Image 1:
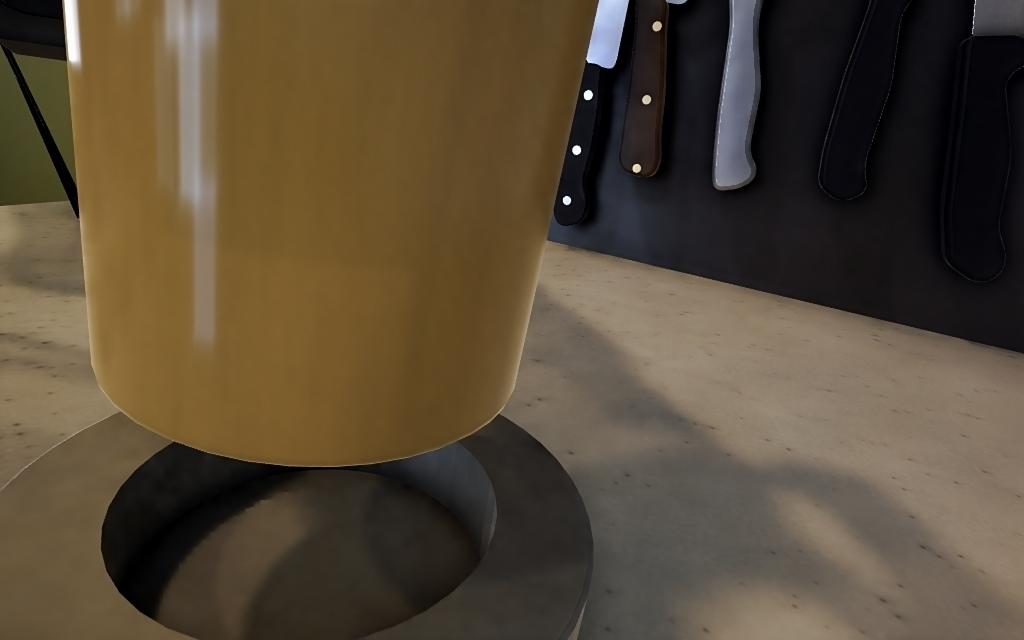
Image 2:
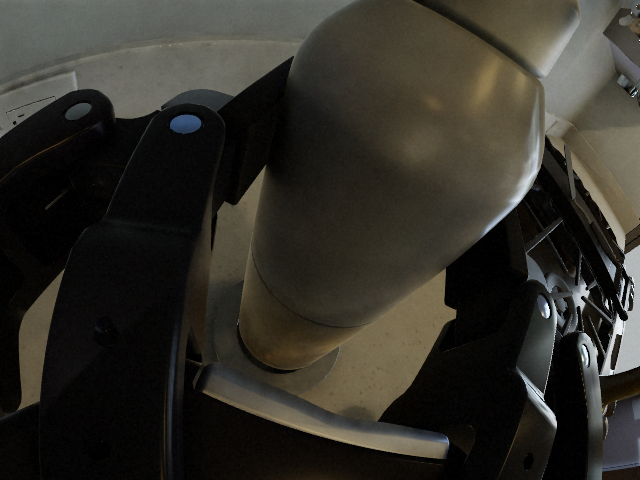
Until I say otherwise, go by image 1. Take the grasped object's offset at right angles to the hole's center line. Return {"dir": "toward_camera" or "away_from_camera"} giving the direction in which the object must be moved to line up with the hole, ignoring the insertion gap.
{"dir": "toward_camera"}
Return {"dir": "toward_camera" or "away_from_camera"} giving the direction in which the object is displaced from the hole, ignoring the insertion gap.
{"dir": "away_from_camera"}
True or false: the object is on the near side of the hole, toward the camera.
False
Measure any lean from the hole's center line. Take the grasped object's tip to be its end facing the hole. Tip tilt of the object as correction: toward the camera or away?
As correction, the tip should be tilted 2° toward the camera.
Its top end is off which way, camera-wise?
Toward the camera.
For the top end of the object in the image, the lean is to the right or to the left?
right
